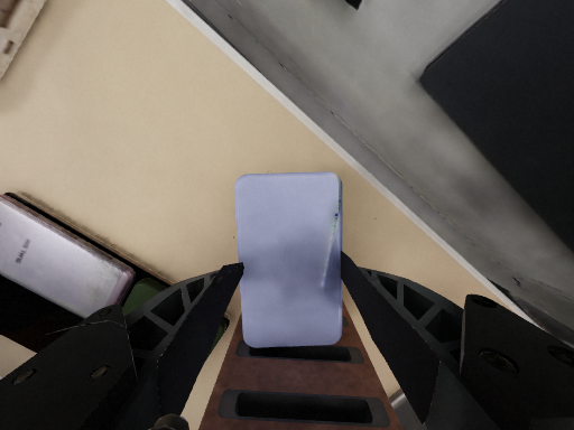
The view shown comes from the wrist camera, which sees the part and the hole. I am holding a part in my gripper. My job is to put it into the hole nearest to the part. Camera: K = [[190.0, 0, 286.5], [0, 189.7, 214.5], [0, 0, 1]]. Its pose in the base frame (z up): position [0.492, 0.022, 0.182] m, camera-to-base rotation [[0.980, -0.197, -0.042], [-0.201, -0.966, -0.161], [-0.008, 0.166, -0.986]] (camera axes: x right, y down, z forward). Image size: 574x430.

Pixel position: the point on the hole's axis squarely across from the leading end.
(299, 348)

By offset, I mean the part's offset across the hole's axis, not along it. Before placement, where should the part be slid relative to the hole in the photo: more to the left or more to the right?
It should be slid more to the right.

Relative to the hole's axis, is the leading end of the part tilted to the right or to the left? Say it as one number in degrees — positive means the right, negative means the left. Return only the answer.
5

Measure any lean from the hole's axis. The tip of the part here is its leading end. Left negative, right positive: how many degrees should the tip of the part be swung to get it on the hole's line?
-5°

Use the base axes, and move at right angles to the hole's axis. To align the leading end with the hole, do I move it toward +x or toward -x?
+x

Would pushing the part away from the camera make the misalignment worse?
Yes

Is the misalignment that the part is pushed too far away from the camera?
Yes

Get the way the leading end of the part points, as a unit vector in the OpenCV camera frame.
[0.03, 0.99, 0.11]

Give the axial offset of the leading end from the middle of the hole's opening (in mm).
2.3

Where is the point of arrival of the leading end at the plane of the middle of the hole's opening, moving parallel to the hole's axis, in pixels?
(292, 346)

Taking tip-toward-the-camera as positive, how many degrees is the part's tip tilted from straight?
2 degrees

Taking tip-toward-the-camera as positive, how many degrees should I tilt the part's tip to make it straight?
-2 degrees

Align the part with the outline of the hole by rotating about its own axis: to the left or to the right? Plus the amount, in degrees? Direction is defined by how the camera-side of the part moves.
1° left

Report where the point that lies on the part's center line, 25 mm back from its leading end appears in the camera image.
(291, 308)

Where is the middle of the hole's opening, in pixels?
(299, 351)

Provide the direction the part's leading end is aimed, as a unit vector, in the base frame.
[-0.17, -0.98, 0.05]

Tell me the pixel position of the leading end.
(292, 343)

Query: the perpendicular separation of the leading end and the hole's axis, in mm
6.2
